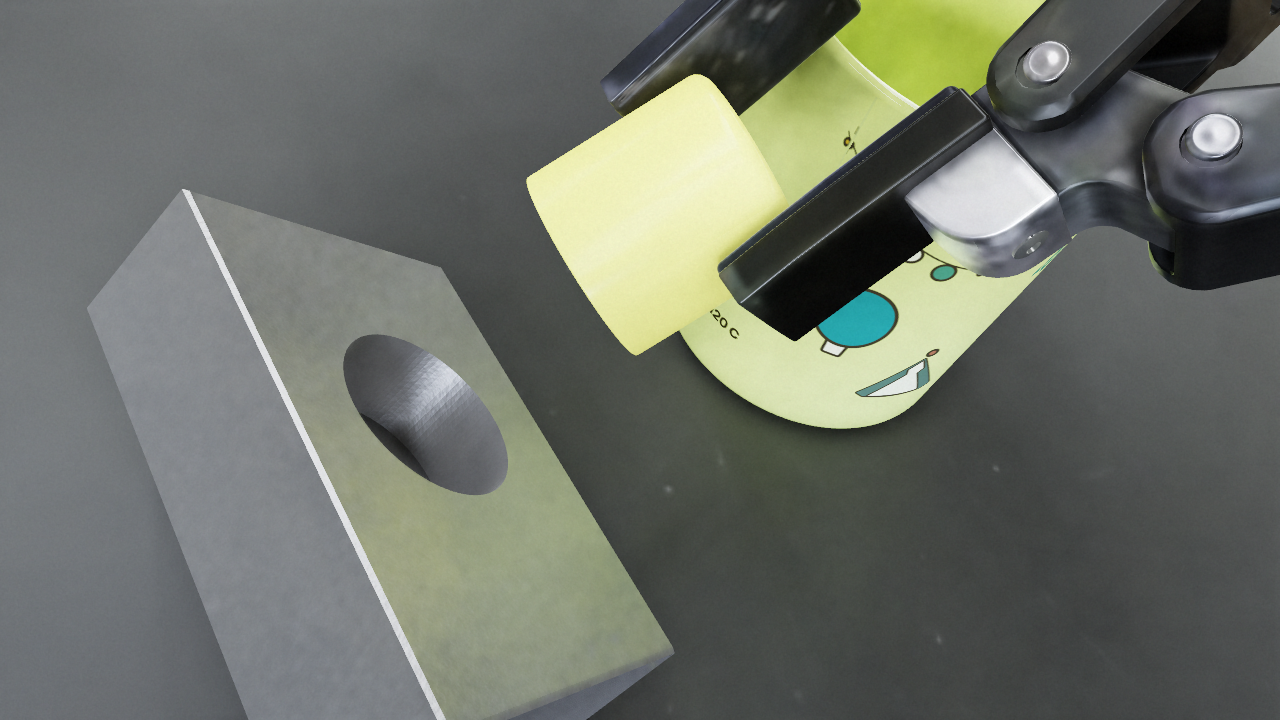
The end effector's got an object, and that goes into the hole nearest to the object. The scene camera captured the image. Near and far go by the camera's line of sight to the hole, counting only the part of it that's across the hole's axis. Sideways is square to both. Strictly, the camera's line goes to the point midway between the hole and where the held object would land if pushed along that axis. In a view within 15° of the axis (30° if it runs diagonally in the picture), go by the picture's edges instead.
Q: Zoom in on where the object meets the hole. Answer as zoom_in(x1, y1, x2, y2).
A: zoom_in(250, 0, 880, 630)
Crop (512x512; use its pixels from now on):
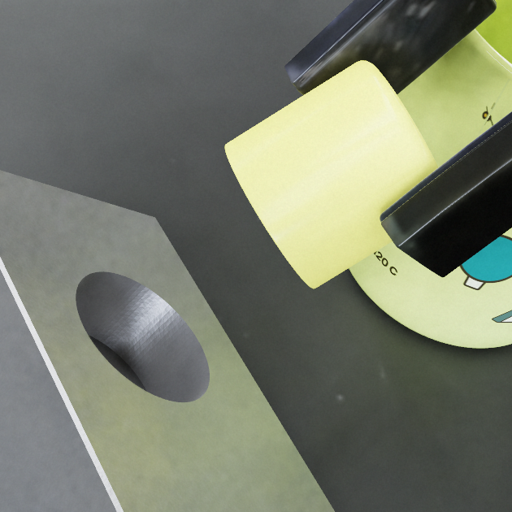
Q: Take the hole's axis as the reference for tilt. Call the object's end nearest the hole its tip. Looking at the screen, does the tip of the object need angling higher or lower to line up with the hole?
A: Lower
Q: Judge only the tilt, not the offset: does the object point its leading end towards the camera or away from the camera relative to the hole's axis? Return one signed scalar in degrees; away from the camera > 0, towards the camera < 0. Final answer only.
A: -9
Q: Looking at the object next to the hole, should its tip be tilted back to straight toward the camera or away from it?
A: Its tip should be tilted back away from the camera.
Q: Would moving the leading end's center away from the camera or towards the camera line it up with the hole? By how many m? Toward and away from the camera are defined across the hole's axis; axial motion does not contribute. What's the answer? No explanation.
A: 0.002 m towards
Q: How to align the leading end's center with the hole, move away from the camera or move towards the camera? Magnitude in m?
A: 0.002 m towards
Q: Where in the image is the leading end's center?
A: [271, 217]
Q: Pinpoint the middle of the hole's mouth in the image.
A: [146, 334]
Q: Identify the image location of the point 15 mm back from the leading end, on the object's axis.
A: [340, 174]
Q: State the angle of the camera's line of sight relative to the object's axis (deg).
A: 84
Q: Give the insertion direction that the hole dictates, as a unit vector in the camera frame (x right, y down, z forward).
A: [-0.71, 0.64, 0.30]
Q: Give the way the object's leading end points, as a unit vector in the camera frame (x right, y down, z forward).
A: [-0.85, 0.51, 0.11]
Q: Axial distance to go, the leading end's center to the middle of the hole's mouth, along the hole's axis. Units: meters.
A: 0.034 m
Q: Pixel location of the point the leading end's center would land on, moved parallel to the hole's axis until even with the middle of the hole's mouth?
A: [151, 333]
